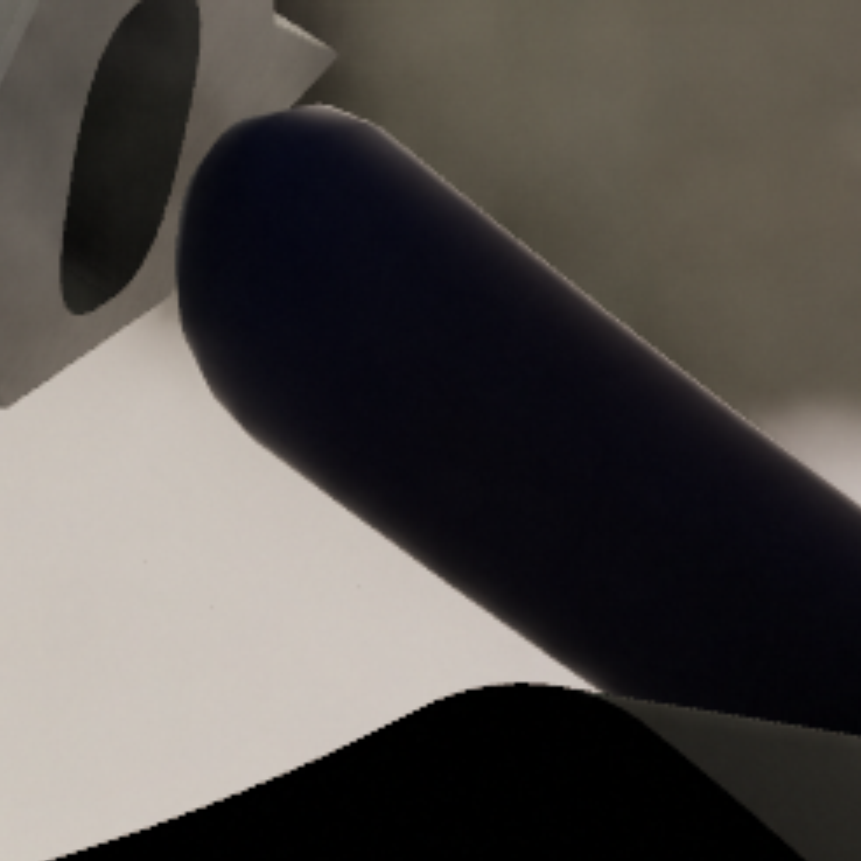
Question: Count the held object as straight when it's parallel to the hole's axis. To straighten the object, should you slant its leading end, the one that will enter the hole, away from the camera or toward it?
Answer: toward

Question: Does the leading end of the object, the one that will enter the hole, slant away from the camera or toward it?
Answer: away
